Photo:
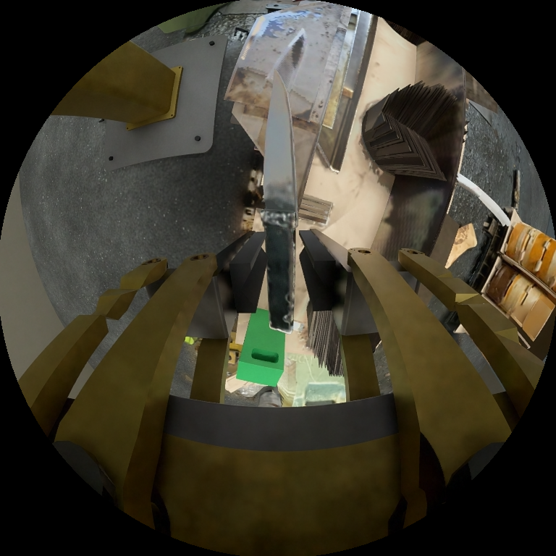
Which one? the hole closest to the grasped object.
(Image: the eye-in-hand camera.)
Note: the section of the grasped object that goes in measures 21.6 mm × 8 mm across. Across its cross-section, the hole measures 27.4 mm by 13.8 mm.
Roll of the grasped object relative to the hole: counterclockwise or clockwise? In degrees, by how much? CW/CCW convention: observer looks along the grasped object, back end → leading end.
clockwise, 24°

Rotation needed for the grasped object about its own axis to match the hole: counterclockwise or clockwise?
counterclockwise

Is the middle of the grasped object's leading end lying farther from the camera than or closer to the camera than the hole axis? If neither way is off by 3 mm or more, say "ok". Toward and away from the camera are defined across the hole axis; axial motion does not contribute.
farther

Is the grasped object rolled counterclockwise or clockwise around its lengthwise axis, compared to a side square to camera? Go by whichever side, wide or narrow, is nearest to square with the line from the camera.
clockwise

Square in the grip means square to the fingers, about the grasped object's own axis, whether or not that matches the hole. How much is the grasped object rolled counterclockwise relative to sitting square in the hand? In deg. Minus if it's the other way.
-26

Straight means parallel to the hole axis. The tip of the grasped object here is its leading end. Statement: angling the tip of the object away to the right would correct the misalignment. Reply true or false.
false

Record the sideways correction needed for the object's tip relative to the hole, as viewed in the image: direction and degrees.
Left, 15°

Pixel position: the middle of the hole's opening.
(265, 355)

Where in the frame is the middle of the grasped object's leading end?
(281, 330)

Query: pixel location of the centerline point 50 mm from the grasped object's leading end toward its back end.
(280, 280)

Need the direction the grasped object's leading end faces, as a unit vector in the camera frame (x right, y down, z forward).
[0.02, 0.88, 0.47]

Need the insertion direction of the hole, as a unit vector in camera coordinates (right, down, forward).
[-0.24, 0.84, 0.48]

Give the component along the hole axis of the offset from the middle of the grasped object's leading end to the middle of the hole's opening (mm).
36.4 mm

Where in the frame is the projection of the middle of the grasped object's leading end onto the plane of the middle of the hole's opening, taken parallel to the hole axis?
(272, 354)
